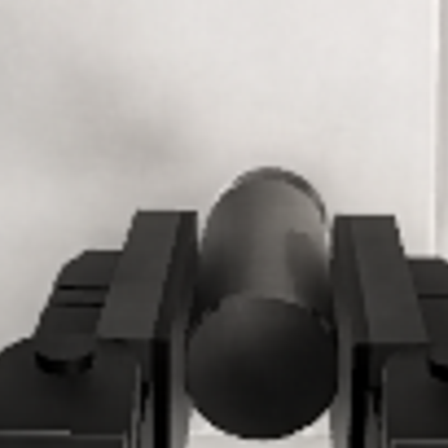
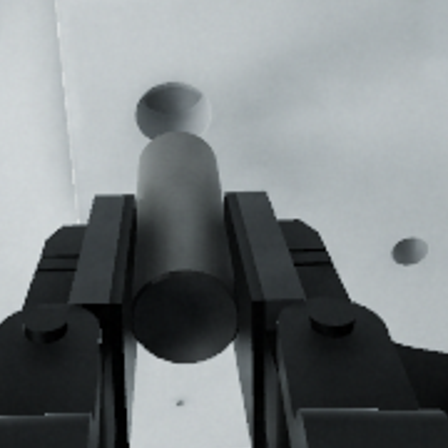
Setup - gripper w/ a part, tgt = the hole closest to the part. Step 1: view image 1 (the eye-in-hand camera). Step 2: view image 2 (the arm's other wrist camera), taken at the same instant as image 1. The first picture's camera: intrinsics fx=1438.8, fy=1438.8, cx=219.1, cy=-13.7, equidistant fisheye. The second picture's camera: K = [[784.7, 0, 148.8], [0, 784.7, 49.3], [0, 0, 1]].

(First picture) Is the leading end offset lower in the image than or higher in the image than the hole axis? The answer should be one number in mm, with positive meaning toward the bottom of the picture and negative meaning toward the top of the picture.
0

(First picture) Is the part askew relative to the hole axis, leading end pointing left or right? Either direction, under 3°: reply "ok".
ok

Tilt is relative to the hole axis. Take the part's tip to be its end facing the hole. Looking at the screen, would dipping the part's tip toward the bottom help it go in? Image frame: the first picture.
Yes

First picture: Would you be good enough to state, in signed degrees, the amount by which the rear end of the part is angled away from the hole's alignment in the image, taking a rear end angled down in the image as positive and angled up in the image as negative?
+10°

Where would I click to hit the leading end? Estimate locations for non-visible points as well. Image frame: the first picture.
(264, 237)

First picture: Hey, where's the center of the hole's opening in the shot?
(268, 225)

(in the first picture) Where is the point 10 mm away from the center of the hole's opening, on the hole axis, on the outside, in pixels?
(266, 232)

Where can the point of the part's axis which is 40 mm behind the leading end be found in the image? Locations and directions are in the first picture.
(261, 338)

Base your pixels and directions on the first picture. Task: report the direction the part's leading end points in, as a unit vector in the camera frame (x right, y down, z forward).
[0.04, -0.09, 0.99]

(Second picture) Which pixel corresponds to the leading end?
(177, 166)

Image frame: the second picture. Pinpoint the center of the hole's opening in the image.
(173, 115)

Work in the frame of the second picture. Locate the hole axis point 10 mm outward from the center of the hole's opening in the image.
(175, 140)

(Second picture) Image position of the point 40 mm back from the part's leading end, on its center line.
(183, 282)

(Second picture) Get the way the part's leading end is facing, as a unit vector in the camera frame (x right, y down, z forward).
[0.01, -0.31, 0.95]

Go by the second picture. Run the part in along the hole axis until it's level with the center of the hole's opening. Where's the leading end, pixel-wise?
(173, 115)

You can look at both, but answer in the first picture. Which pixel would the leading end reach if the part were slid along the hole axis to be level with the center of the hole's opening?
(268, 224)

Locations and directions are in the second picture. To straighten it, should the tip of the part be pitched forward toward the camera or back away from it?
The tip should be pitched forward toward the camera.

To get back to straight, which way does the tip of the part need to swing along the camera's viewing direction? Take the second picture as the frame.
Toward the camera
